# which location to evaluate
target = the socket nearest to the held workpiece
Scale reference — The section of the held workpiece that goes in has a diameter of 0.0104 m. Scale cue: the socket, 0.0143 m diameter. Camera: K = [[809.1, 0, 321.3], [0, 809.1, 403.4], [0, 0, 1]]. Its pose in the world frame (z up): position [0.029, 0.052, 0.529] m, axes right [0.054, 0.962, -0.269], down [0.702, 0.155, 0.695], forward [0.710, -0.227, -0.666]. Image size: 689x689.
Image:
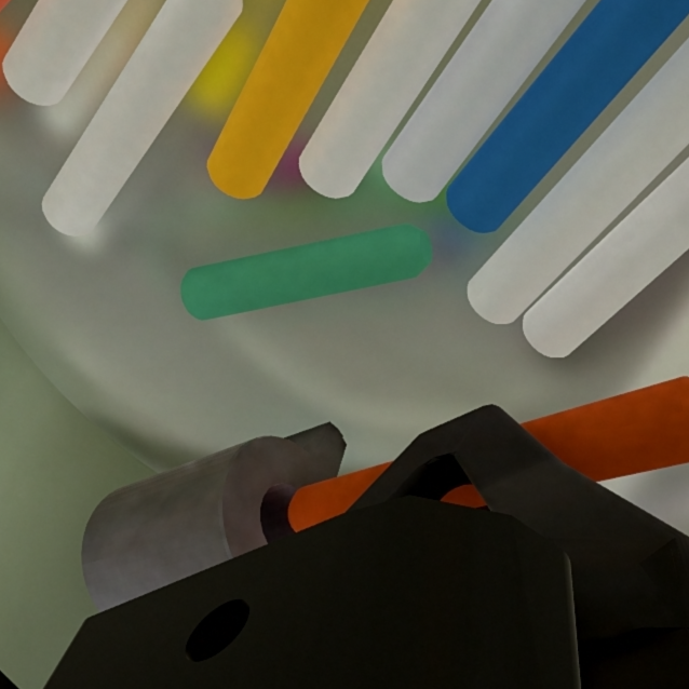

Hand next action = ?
Move the held workpiece 2.2 mm closer to the camera. Then slide it straight in.

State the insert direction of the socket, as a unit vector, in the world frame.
[0.58, -0.81, 0.00]

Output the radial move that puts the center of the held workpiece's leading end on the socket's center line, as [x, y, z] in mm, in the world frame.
[-1.1, -0.8, 1.9]
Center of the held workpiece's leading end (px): [300, 516]
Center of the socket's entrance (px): [288, 521]
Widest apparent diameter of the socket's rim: 79 px
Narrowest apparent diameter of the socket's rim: 52 px
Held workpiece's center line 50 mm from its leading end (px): [549, 453]
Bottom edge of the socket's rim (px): [298, 560]
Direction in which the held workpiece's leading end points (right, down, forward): [-0.74, 0.27, 0.61]
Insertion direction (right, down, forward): [-0.75, 0.28, 0.60]
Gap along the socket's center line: 1.3 mm
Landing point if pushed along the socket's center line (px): [295, 517]
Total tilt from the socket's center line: 1°
